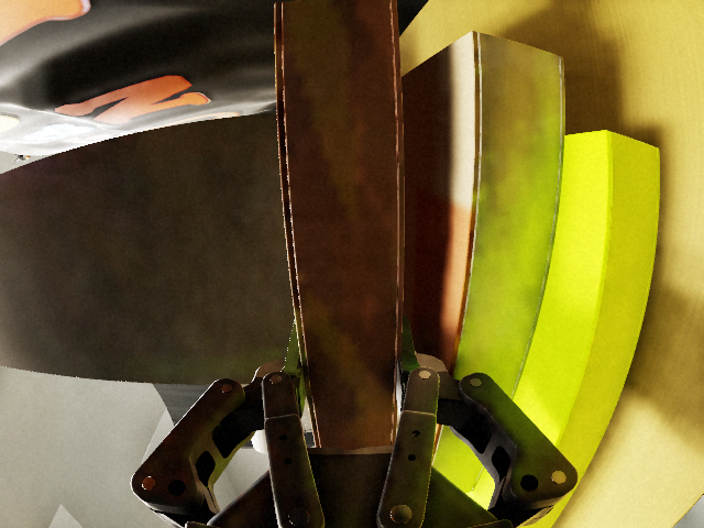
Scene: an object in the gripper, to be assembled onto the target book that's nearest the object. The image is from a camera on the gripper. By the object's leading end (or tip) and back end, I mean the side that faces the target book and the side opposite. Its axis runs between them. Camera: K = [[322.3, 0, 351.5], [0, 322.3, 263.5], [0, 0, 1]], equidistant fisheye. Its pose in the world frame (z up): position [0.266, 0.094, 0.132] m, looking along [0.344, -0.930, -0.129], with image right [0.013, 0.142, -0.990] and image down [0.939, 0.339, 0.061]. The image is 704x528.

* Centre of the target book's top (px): [396, 282]
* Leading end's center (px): [373, 280]
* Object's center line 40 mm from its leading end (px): [310, 284]
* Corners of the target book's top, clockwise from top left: [368, 99], [472, 28], [416, 507], [368, 358]
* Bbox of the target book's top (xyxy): [368, 28, 472, 507]
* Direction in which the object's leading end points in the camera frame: [1.00, -0.06, 0.06]
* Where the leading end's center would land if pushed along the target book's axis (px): [390, 279]
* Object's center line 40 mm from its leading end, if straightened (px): [310, 284]
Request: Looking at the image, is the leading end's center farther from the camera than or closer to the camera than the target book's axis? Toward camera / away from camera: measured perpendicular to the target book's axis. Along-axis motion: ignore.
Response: Farther
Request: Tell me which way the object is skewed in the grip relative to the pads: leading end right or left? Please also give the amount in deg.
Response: Right, 86°
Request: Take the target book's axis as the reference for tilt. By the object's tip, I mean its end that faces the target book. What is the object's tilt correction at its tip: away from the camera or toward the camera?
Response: The tip needs 4° away from the camera.
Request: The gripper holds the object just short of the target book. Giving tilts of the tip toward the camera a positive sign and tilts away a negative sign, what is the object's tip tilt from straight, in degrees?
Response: +4°
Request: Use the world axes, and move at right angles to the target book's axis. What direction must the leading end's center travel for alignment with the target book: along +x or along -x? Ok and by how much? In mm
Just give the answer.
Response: -x, 3.0 mm
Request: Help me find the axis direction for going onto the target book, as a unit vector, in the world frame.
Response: [0.00, 0.00, -1.00]
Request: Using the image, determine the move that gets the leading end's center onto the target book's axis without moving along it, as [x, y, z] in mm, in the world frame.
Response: [-3.0, 12.2, 0.0]
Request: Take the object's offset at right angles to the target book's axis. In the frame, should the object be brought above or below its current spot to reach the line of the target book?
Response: Below
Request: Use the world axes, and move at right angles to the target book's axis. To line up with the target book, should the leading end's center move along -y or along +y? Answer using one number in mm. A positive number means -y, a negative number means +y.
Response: -12.2
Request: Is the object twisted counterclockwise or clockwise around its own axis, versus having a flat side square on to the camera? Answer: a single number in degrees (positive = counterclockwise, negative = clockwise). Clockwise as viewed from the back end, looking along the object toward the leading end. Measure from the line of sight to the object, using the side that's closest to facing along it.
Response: -23
